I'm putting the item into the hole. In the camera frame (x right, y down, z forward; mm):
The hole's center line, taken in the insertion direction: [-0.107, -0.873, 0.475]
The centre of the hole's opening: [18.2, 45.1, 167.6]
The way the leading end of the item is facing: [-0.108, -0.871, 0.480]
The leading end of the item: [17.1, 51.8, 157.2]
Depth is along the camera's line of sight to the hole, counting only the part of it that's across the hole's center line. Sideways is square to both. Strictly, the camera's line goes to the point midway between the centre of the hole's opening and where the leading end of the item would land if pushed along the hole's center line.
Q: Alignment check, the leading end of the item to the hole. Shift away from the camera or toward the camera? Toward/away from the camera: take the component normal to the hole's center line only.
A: Away
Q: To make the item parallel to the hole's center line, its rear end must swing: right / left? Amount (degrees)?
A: 0°
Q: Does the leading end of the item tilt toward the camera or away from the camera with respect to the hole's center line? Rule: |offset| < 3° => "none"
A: none
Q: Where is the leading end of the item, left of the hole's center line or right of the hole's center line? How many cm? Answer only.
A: 0.15 cm left
